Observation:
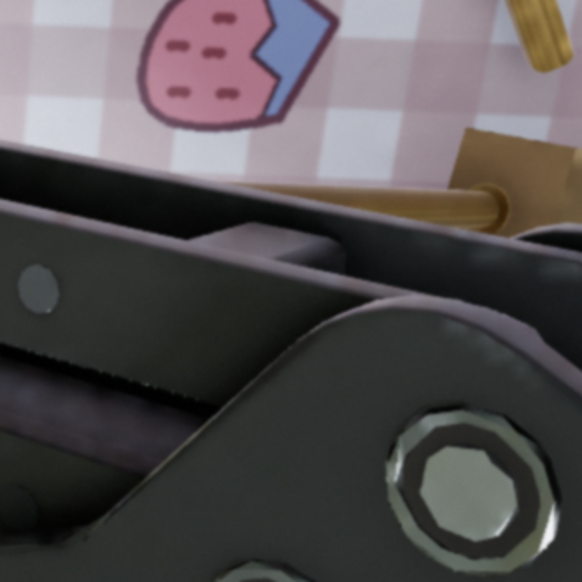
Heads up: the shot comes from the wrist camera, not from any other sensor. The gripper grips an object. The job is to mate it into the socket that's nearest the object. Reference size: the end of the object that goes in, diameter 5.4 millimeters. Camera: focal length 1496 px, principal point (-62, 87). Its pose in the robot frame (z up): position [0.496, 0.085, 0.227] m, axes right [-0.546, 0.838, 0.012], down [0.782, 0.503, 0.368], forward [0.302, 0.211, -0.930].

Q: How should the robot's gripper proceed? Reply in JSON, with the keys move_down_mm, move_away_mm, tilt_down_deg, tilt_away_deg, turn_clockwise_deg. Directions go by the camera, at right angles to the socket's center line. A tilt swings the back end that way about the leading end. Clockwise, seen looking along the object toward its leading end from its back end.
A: {"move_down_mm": 0.3, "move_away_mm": 1.8, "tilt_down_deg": -11, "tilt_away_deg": 8, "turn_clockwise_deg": 0}
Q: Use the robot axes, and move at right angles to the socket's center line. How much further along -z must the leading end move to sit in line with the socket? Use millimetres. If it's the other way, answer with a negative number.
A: 1
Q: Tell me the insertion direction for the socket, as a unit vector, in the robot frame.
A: [0.00, 0.89, -0.45]
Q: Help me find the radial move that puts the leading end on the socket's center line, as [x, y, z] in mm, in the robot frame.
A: [0.8, -0.7, -1.5]
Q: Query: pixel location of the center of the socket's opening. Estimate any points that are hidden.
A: (483, 210)
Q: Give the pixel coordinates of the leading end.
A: (485, 209)
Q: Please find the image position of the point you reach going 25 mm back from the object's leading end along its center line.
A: (395, 208)
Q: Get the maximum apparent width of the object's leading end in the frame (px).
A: 35 px
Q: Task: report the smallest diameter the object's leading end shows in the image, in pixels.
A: 33 px
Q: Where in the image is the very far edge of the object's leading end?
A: (469, 202)
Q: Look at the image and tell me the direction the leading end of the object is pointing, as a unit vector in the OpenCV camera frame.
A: [0.72, 0.06, 0.69]
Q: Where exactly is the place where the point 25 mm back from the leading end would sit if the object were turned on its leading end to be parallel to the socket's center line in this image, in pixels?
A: (388, 165)
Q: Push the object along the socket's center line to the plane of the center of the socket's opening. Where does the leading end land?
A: (494, 213)
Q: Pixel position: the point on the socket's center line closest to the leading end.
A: (474, 206)
